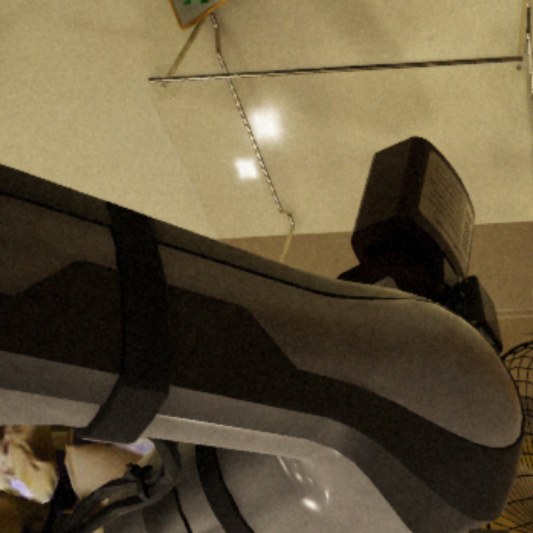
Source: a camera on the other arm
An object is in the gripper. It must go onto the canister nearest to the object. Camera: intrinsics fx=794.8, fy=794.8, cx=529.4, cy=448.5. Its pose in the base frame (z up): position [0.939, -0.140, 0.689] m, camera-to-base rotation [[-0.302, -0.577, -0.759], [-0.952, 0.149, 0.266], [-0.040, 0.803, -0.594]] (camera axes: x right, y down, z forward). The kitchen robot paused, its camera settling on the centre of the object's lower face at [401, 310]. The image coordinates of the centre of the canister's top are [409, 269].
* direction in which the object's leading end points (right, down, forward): [-0.15, -0.77, 0.62]
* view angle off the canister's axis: 42°
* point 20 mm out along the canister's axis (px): [406, 288]
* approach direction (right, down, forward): [0.04, -0.80, 0.59]
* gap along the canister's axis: 43 mm
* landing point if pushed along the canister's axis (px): [409, 269]
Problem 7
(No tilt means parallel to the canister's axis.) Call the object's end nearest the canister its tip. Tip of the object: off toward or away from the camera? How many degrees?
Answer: Away, 5°
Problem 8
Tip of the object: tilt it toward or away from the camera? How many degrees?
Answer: Toward, 5°
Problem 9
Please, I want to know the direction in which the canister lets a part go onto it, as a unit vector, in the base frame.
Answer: [0.00, 0.00, -1.00]
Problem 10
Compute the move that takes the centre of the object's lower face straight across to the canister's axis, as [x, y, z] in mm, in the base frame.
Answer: [-0.3, 0.0, 0.0]
